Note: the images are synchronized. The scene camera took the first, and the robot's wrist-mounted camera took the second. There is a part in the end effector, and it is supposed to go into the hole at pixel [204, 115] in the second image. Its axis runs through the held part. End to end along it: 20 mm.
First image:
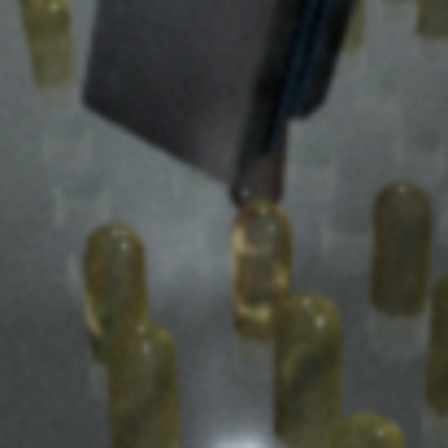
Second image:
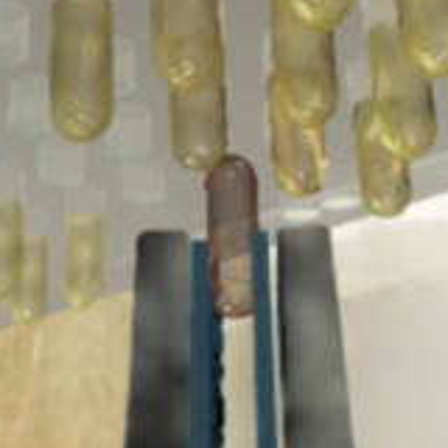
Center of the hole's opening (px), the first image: (226, 238)
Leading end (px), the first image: (254, 211)
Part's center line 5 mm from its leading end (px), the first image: (256, 173)
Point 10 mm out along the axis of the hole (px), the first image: (225, 165)
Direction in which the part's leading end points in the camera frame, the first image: [-0.03, 0.92, 0.39]
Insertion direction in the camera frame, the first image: [0.03, 0.93, 0.36]
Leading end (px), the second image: (229, 156)
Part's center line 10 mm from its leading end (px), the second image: (233, 236)
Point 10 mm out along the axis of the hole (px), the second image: (208, 191)
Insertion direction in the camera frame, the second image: [-0.04, -0.90, 0.43]
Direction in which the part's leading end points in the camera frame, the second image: [-0.03, -0.87, 0.49]
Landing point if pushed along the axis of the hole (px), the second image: (226, 98)
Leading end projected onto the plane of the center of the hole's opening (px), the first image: (254, 266)

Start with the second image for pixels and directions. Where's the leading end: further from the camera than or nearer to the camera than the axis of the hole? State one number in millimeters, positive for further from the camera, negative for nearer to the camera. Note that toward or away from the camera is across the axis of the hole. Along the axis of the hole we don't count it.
-5.5

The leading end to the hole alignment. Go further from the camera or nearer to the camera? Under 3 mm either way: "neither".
Further

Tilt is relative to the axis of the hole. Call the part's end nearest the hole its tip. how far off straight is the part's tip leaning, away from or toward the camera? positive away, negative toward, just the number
+4°

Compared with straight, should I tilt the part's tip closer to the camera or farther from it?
Closer to the camera.
